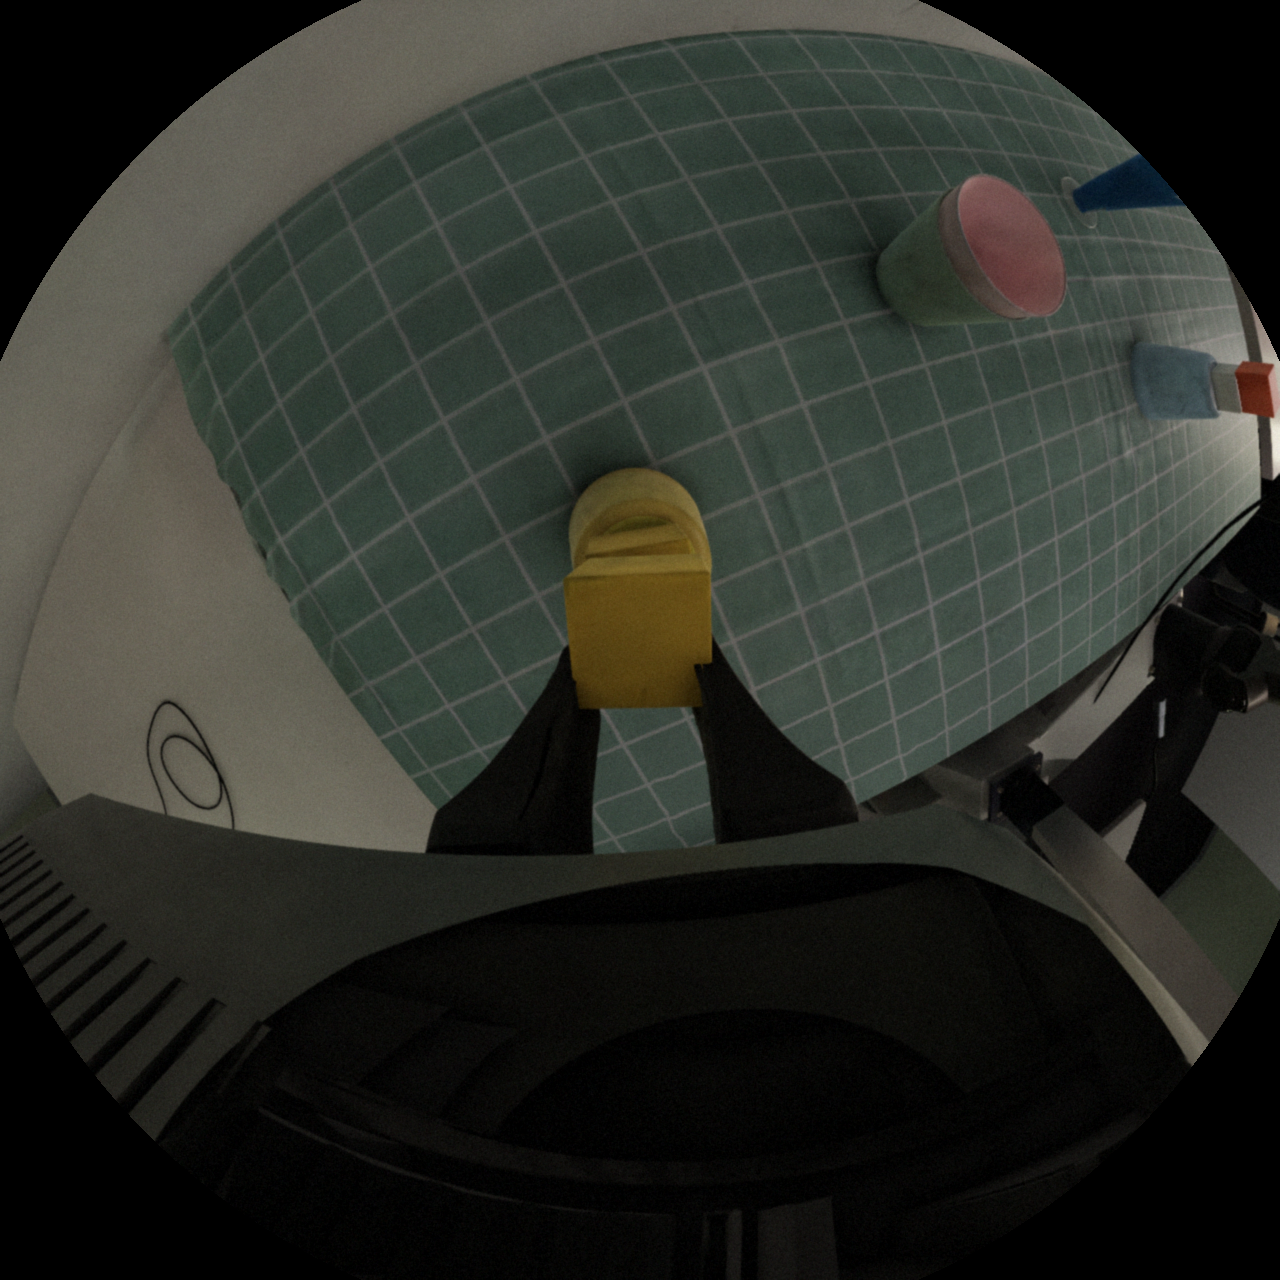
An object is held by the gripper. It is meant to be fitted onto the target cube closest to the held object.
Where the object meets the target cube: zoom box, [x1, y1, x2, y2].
[570, 500, 760, 690]
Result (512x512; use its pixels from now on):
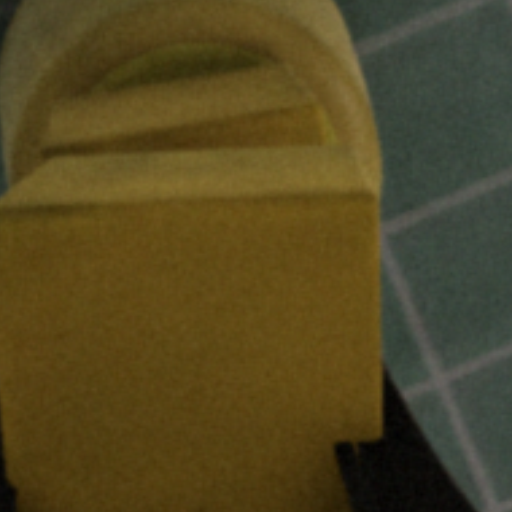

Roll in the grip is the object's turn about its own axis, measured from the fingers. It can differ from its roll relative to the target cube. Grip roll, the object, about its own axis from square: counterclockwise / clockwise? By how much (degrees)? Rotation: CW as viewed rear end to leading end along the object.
Clockwise, 5°

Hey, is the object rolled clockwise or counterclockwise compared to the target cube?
Clockwise

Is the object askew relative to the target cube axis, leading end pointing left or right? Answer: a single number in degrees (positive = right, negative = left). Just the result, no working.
5

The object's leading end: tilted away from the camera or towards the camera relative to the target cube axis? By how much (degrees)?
Away, 6°

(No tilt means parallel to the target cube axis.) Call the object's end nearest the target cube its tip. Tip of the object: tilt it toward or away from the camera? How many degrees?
Toward, 6°

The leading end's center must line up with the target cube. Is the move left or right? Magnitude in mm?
0 mm
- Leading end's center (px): (207,297)
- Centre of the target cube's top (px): (202,258)
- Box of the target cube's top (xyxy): [37, 101, 356, 407]
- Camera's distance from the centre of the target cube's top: 16.1 cm
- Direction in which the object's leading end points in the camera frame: [0.07, -0.30, 0.95]
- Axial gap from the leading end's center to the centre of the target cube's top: 13 mm
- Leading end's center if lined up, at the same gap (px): (208,292)
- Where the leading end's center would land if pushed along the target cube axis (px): (201,262)
